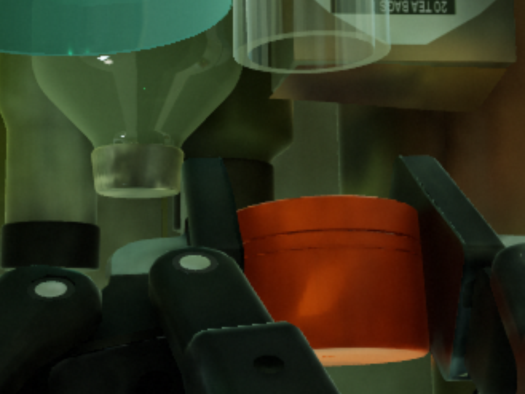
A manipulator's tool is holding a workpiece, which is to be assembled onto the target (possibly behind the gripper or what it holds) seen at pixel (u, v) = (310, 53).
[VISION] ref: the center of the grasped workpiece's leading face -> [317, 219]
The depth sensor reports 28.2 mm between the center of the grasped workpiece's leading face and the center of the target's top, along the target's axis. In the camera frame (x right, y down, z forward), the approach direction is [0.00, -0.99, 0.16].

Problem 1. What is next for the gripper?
Tilt the workpiece's rear end 2.2° to the left and 7.0° away from the viewer, pivoting on its leading end. Then guide it straight on.
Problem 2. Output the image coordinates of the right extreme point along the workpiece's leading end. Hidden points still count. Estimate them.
[417, 213]
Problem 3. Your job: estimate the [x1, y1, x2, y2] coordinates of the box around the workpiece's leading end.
[221, 194, 417, 239]
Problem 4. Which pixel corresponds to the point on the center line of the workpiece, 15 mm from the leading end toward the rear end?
[323, 310]
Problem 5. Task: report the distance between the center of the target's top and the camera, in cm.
16.8 cm
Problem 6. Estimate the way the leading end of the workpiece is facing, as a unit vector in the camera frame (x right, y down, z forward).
[-0.01, -0.96, 0.28]
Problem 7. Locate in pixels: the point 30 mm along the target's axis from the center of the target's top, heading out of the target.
[315, 230]
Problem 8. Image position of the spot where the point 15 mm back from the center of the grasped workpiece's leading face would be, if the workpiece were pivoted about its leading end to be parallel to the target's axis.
[319, 311]
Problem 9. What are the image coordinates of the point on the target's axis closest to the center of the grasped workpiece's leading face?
[315, 219]
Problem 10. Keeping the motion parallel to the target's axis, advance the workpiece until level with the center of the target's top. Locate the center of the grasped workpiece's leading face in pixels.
[312, 53]
